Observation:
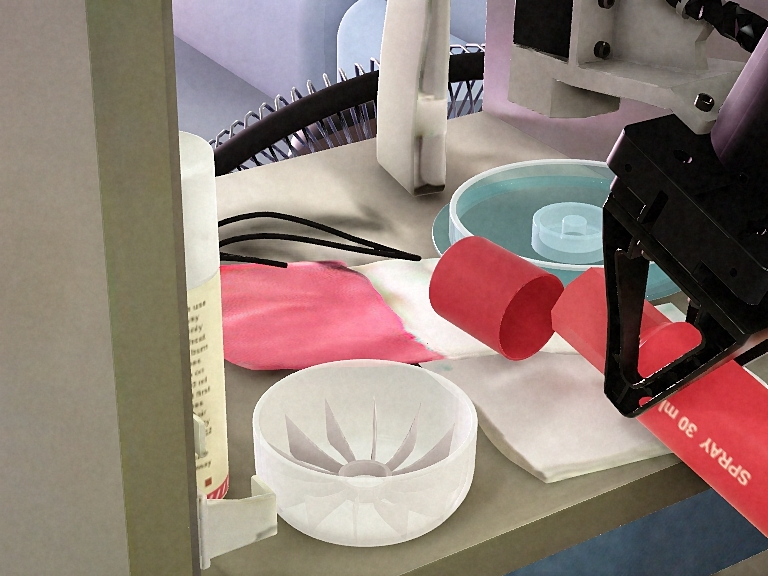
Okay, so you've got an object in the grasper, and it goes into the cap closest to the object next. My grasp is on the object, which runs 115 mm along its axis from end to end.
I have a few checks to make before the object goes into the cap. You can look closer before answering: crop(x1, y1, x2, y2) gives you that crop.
crop(328, 50, 768, 490)
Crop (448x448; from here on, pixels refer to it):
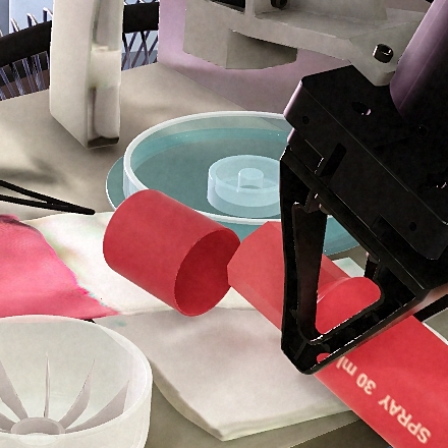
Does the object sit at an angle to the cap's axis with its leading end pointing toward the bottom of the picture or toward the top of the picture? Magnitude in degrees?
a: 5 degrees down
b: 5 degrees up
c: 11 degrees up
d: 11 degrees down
c
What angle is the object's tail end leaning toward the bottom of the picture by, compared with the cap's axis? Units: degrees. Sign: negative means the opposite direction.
11
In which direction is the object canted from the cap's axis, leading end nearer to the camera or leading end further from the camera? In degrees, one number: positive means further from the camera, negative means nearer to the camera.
-7
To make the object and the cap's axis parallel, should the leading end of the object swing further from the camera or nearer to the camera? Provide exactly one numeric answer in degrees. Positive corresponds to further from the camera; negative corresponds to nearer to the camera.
7
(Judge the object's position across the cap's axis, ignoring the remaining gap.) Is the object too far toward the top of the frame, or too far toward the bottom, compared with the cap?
Too far toward the top
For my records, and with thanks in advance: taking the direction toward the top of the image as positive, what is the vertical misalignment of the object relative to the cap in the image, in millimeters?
+14 mm
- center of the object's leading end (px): (256, 252)
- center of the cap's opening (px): (207, 272)
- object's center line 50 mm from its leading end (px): (361, 344)
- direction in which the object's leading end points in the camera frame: [-0.62, -0.59, 0.52]
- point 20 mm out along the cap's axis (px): (249, 296)
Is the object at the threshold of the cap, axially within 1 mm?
no
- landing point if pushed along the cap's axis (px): (225, 235)
